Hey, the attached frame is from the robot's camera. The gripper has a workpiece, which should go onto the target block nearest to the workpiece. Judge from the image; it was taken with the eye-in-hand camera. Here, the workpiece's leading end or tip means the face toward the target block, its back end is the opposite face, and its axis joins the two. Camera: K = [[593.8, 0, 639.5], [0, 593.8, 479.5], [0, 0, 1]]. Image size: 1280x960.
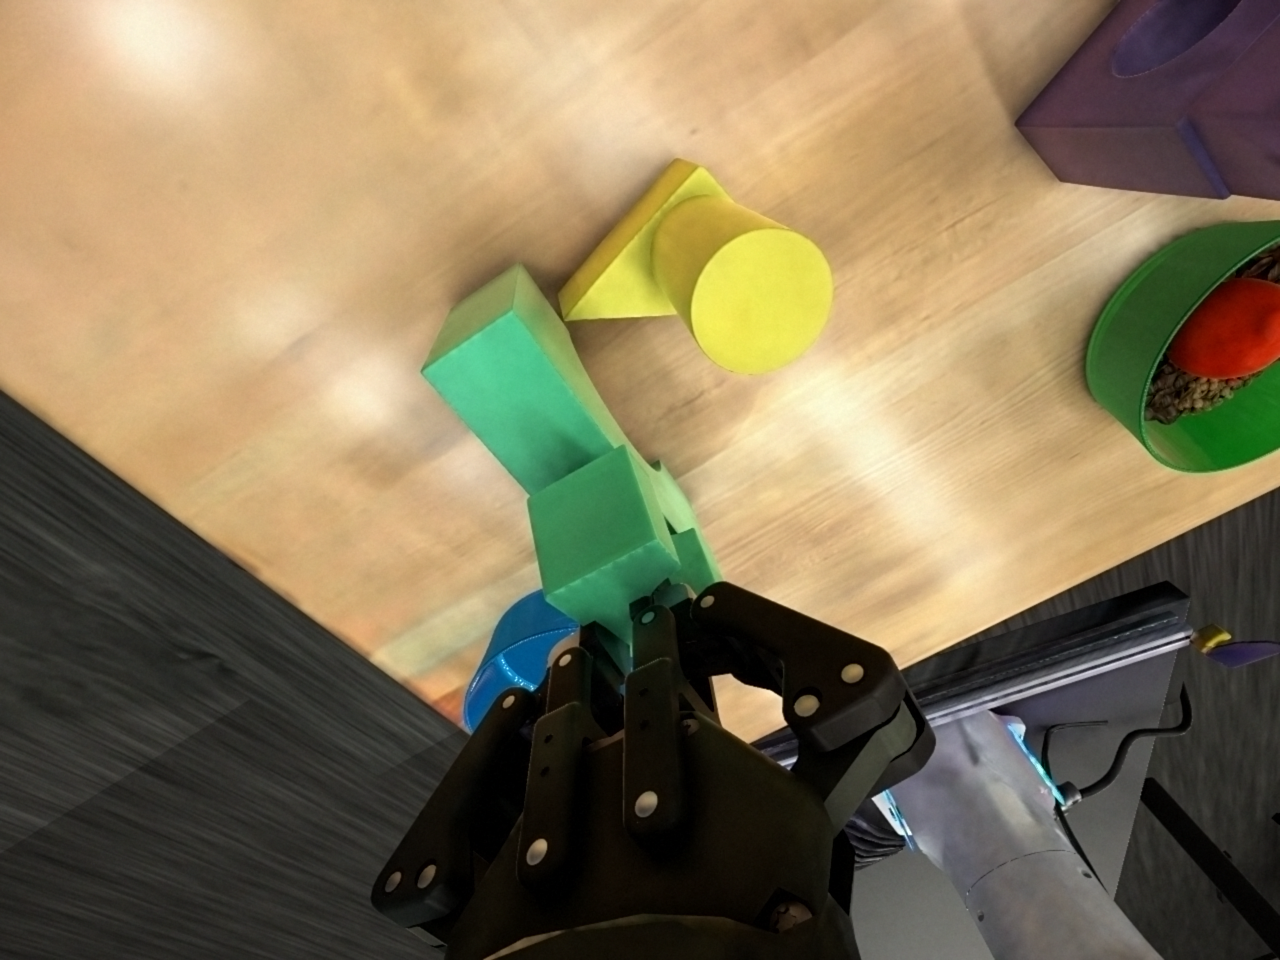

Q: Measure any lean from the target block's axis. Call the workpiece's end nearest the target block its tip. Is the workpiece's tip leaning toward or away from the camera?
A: It's leaning toward the camera.
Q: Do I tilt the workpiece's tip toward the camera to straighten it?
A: No.
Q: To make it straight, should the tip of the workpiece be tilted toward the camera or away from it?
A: The tip should be tilted 17° away from the camera.
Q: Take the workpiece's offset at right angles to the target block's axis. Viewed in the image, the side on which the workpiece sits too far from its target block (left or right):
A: Right
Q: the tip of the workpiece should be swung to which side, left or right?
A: right
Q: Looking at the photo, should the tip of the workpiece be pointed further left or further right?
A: It should be pointed further right.
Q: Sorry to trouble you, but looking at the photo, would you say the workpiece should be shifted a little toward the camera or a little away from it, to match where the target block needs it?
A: toward
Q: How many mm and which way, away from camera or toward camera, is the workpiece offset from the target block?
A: 2.5 mm away from the camera.
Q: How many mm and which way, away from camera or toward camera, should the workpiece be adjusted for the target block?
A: 2.5 mm toward the camera.
